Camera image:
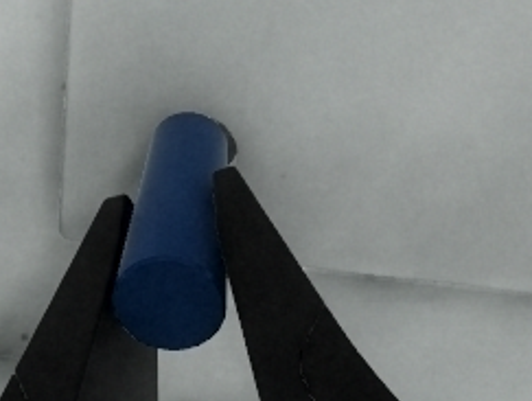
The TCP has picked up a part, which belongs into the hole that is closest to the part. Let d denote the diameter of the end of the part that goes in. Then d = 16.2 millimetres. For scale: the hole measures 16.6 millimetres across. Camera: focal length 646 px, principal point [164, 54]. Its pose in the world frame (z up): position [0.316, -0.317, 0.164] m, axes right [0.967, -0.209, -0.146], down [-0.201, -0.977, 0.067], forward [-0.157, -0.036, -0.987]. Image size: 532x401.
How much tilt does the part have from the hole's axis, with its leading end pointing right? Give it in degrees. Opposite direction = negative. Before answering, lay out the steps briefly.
Leading end at [189, 145]
30 mm back along its center line: [178, 225]
If it were straight, that would be at [169, 183]
The difference has a component of 7.7 px right
At about 5.91 px/mm, that's 7.7 / 5.91 = 1.3 mm
Its back end leans asin(1.3 / 30) = 2° that way, so its leading end points left
Final answer: -2

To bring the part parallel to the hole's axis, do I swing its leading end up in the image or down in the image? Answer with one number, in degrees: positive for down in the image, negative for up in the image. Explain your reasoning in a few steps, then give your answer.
Leading end at [189, 145]
30 mm back along its center line: [178, 225]
If it were straight, that would be at [169, 183]
The difference has a component of 43.5 px down in the image
At about 5.86 px/mm, that's 43.5 / 5.86 = 7.4 mm
Its back end leans asin(7.4 / 30) = 14° that way, so its leading end points up in the image
Final answer: 14

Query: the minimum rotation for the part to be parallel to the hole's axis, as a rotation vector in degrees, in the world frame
[-15, 1, 0]

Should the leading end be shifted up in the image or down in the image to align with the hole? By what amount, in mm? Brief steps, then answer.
Leading end at [189, 145], hole at [199, 153]
Gap along the axis ≈ 8.2 mm
Pushed straight in, it lands at [193, 138]
Its miss has a component of 14.4 px up in the image
Scale that way ≈ 4.39 px/mm
Offset = 14.4 / 4.39 = 3.3 mm
Final answer: Down, 3.3 mm

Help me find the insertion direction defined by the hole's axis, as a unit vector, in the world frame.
[0.00, 0.00, -1.00]

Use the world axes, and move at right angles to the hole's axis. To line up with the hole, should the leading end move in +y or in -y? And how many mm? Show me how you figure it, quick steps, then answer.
Move right ≈ 1.5 mm, along [0.98, -0.21, 0.00]
Move down in the image ≈ 3.3 mm, along [-0.21, -0.98, 0.00]
y: 1.5 × -0.21 + 3.3 × -0.98 = -3.5 mm
Final answer: -y, 3.5 mm

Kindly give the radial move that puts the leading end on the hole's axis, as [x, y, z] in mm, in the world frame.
[0.7, -3.5, 0.0]

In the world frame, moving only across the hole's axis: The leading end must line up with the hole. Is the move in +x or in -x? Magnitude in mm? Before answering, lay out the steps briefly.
Move right ≈ 1.5 mm, along [0.98, -0.21, 0.00]
Move down in the image ≈ 3.3 mm, along [-0.21, -0.98, 0.00]
x: 1.5 × 0.98 + 3.3 × -0.21 = 0.8 mm
Final answer: +x, 0.8 mm

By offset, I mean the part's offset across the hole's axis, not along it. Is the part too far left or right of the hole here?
left

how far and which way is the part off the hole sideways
1.5 mm left

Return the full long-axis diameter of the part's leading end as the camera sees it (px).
76 px

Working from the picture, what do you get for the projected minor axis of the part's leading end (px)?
68 px

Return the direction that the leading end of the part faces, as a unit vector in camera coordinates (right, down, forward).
[0.10, -0.31, 0.94]

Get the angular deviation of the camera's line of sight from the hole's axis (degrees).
14°
